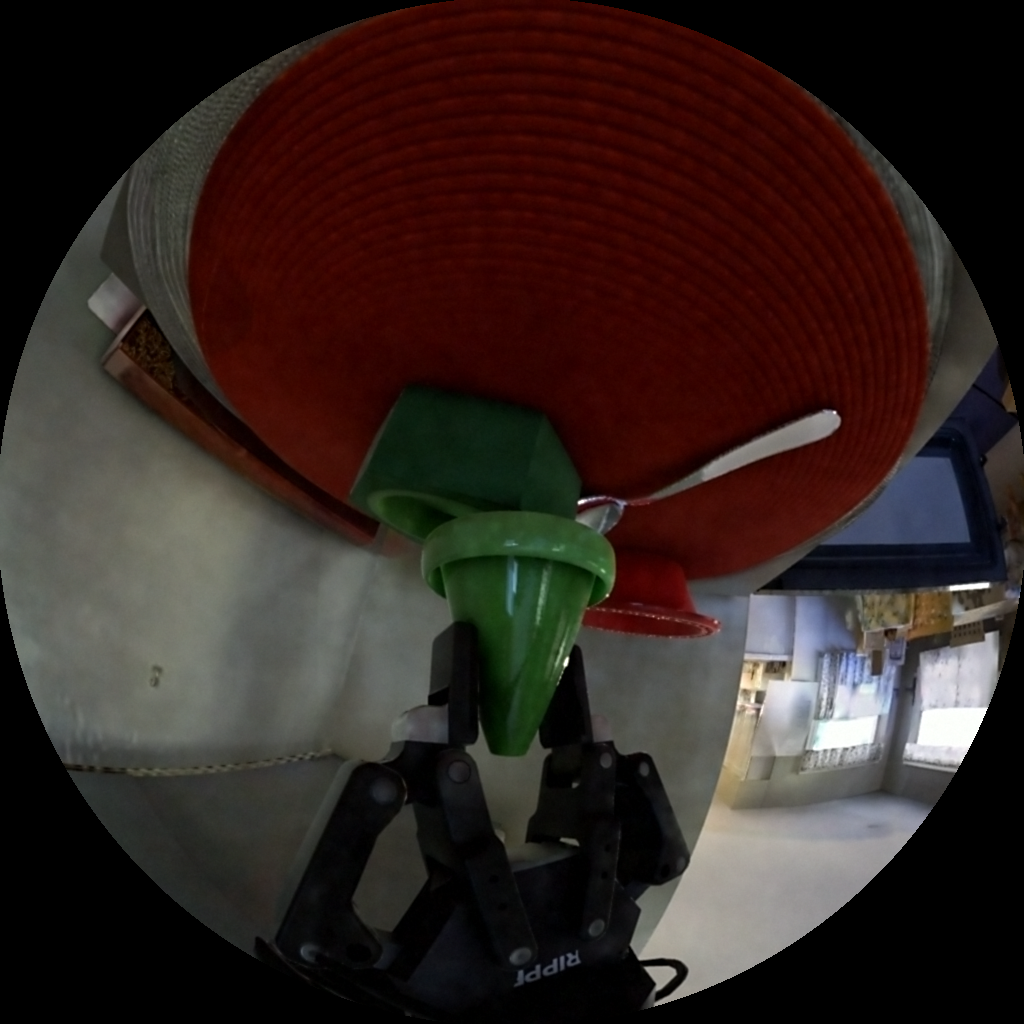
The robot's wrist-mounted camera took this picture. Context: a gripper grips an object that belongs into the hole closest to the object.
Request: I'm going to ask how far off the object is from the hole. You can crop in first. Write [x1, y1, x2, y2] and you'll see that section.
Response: [260, 290, 860, 890]
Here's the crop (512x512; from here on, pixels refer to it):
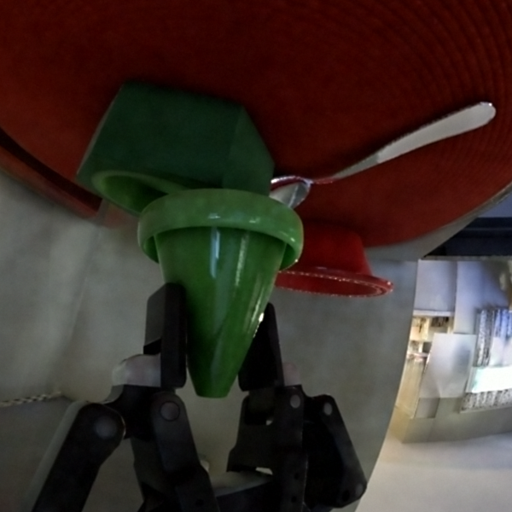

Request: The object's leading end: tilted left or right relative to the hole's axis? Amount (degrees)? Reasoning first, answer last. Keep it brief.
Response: Leading end at [220, 229]
50 mm back along its center line: [214, 347]
If it were straight, that would be at [192, 342]
The difference has a component of 19.1 px right
At about 2.51 px/mm, that's 19.1 / 2.51 = 7.6 mm
Its tail end leans asin(7.6 / 50) = 9° that way, so its leading end points left
Answer: 9° left

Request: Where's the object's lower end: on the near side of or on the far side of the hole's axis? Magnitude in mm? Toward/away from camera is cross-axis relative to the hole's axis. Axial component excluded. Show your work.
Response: Leading end at [220, 229], hole at [162, 205]
Gap along the axis ≈ 10.9 mm
Pushed straight in, it lands at [226, 206]
Its miss has a component of 17.1 px to the near side
Scale that way ≈ 0.58 px/mm
Offset = 17.1 / 0.58 = 29.5 mm
Answer: 29.5 mm to the near side

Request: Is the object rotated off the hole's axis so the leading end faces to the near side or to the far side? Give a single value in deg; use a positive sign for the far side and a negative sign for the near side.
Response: 12
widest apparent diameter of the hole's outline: 134 px
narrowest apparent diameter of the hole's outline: 36 px
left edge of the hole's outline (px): [101, 187]
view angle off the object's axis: 66°
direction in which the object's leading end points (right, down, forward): [0.05, -0.85, 0.52]
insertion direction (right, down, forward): [0.24, -0.91, 0.35]
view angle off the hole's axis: 75°
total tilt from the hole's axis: 15°
